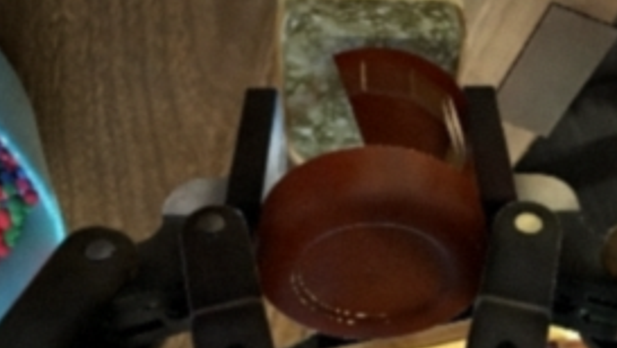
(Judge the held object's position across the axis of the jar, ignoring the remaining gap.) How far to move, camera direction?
4.4 mm toward the camera.

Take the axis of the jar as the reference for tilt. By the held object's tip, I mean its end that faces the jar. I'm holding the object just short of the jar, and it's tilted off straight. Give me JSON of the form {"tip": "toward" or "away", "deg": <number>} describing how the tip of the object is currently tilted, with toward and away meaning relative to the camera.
{"tip": "toward", "deg": 3}

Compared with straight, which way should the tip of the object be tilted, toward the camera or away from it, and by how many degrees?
Away from the camera, 3°
